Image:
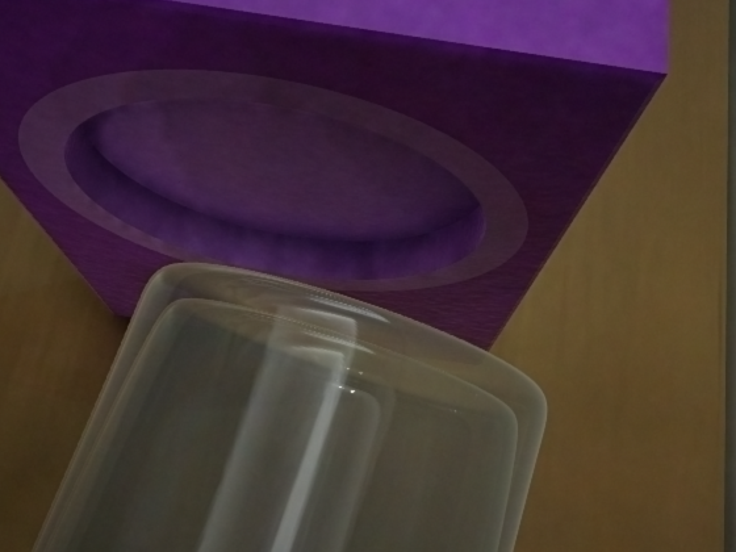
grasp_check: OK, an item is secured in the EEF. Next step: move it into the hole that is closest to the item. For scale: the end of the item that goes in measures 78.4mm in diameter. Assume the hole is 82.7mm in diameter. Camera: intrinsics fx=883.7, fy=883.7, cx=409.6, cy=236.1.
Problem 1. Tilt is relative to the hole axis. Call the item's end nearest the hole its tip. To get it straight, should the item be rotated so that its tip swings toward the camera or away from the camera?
Away from the camera
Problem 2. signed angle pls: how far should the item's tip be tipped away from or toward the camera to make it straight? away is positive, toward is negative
+8°
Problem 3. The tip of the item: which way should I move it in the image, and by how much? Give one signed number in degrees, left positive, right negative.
10°
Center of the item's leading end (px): (355, 329)
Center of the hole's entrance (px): (279, 208)
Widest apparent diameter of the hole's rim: 427 px
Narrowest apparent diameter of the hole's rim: 164 px
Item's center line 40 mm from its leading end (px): (284, 539)
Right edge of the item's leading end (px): (535, 390)
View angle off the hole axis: 68°
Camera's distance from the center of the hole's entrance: 17.9 cm
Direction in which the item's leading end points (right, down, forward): [0.30, -0.92, 0.26]
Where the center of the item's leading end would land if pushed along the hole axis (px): (371, 221)
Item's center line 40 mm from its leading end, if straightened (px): (321, 549)
